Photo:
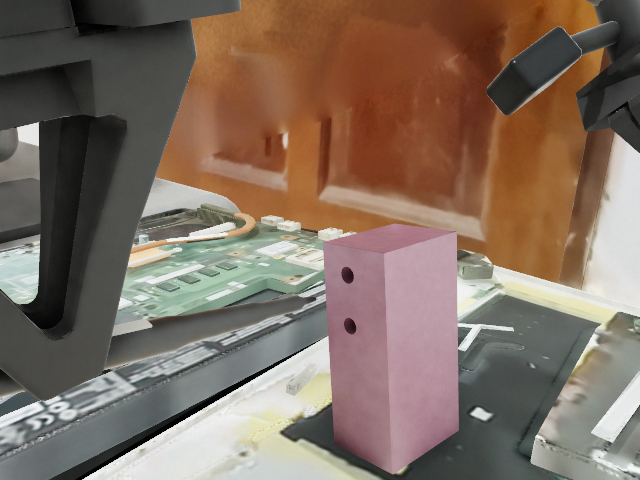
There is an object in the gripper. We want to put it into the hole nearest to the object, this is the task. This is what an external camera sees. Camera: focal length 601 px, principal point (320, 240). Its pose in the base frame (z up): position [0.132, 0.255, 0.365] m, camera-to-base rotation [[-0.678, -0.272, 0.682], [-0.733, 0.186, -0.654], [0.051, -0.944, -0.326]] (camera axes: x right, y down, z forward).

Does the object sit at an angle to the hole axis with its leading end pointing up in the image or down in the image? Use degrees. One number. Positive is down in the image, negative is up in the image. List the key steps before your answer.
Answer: Leading end at (314, 298)
50 mm back along its center line: (169, 333)
If it were straight, that would be at (170, 347)
The difference has a component of 13.4 px up in the image
At about 3.92 px/mm, that's 13.4 / 3.92 = 3.4 mm
Its rear end leans asin(3.4 / 50) = 4° that way, so its leading end points down in the image
=> +4

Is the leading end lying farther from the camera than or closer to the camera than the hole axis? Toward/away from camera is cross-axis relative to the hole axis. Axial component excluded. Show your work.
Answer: Leading end at (314, 298), hole at (347, 275)
Gap along the axis ≈ 15.2 mm
Pushed straight in, it lands at (348, 287)
Its miss has a component of 2.4 px farther from the camera
Scale that way ≈ 2.06 px/mm
Offset = 2.4 / 2.06 = 1.2 mm
=> farther

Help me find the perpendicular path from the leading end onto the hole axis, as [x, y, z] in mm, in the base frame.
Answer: [1.0, 0.0, 3.9]

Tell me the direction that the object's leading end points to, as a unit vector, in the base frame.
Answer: [-0.01, -1.00, -0.07]

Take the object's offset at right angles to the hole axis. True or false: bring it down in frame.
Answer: False

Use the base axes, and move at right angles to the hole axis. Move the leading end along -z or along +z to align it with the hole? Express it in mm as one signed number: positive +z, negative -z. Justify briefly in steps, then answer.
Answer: Move down in the image ≈ -3.8 mm, along [-0.52, 0.00, -0.85]
Move farther from the camera ≈ -1.2 mm, along [0.85, 0.00, -0.52]
z: -3.8 × -0.85 + -1.2 × -0.52 = 3.9 mm
=> +3.9

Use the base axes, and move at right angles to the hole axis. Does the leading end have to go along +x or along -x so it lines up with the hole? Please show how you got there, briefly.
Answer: Move down in the image ≈ -3.8 mm, along [-0.52, 0.00, -0.85]
Move farther from the camera ≈ -1.2 mm, along [0.85, 0.00, -0.52]
x: -3.8 × -0.52 + -1.2 × 0.85 = 1.0 mm
=> +x

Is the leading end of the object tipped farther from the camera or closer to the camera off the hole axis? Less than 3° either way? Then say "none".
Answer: none

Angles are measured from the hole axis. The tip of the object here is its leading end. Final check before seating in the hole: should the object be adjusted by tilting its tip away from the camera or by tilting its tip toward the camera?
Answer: It should be adjusted by tilting its tip 2° toward the camera.

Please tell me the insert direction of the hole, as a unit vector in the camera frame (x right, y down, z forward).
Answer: [0.73, -0.19, 0.65]

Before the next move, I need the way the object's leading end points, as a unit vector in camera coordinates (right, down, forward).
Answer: [0.73, -0.11, 0.67]

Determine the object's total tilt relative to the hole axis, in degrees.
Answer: 4°
